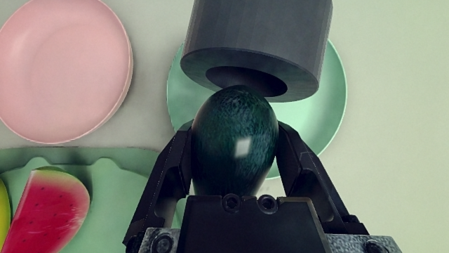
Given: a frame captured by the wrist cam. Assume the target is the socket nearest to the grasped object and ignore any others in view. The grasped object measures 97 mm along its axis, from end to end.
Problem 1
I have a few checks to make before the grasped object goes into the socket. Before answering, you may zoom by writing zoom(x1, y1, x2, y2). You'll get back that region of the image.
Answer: zoom(140, 0, 350, 210)
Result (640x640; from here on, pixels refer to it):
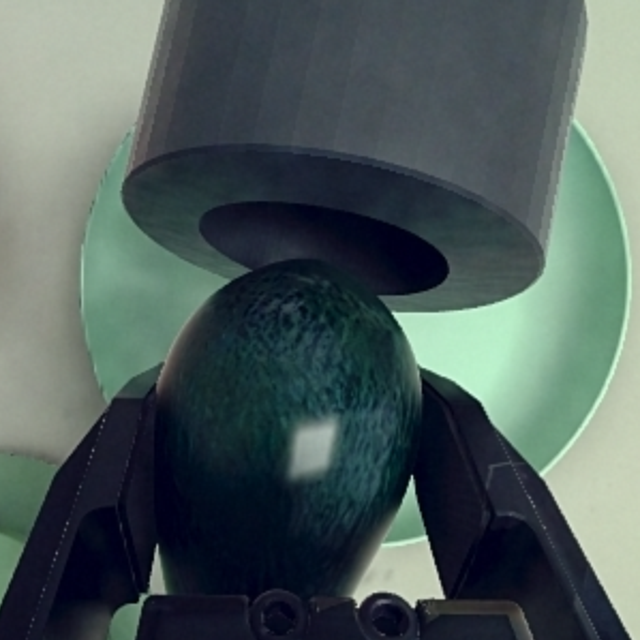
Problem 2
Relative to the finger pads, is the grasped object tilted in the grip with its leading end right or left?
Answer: right
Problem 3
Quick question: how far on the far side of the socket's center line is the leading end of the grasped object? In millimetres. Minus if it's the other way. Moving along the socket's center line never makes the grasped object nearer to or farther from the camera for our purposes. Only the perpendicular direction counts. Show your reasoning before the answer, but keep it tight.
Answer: Leading end at [317, 262], socket at [320, 257]
Gap along the axis ≈ 2.9 mm
Pushed straight in, it lands at [320, 250]
Its miss has a component of 7.6 px closer to the camera
Scale that way ≈ 1.42 px/mm
Offset = 7.6 / 1.42 = 5.4 mm
Answer: -5.4
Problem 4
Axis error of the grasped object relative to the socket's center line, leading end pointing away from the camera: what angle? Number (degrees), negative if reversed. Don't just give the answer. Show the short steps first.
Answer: If it were straight, the grasped object would be seen about 73° from end-on
It's seen about 73° from end-on
Its back end leans 73 - 73 = 0°
Answer: 0
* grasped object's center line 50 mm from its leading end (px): [272, 481]
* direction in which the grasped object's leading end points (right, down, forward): [0.21, -0.98, 0.05]
